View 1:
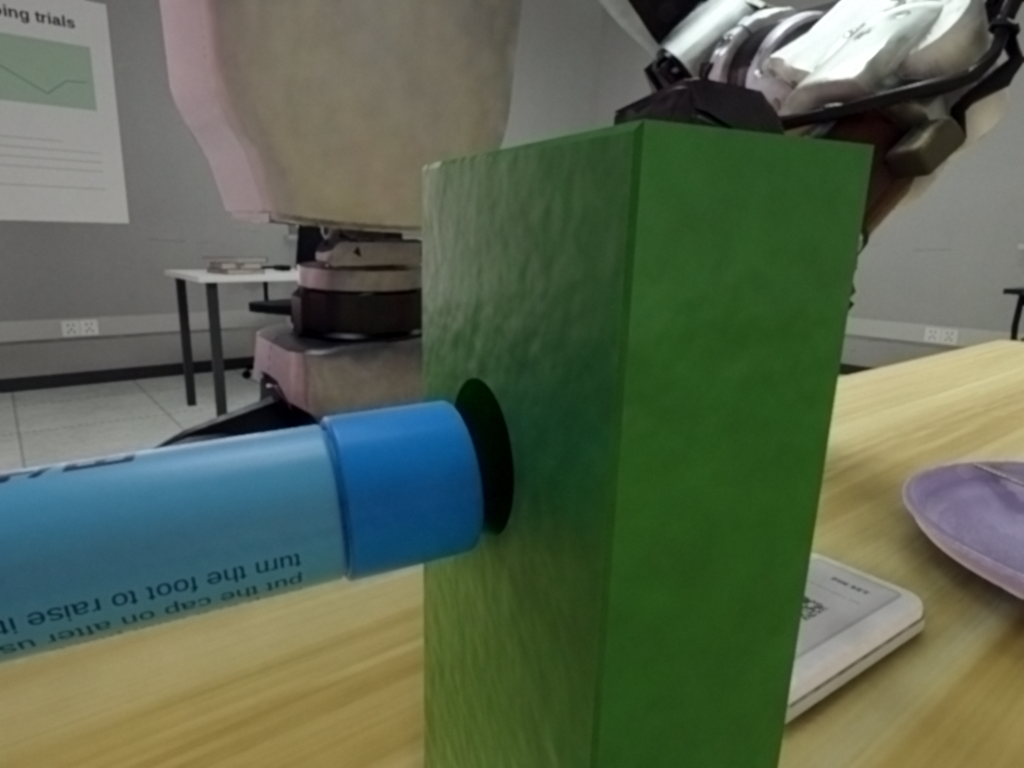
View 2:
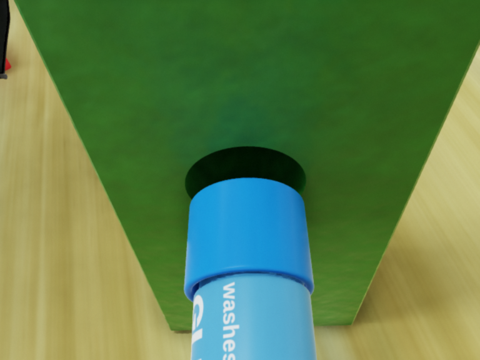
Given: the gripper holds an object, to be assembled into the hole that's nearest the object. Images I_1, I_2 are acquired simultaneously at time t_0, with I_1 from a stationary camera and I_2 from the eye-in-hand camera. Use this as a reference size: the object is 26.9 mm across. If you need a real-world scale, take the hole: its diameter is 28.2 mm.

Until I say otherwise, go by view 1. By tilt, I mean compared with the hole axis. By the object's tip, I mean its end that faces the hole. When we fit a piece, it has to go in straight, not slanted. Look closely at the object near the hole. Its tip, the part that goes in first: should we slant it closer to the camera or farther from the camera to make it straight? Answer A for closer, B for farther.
B

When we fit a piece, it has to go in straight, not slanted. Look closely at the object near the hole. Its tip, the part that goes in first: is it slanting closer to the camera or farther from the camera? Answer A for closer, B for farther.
A

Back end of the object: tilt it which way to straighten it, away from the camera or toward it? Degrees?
Toward the camera, 2°

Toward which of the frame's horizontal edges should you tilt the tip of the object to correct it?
Toward the bottom edge

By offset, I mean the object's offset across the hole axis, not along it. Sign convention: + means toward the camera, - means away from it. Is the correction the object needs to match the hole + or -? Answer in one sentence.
The correction is +.

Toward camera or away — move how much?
0.9 mm toward the camera.

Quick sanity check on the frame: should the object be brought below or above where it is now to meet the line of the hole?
Above
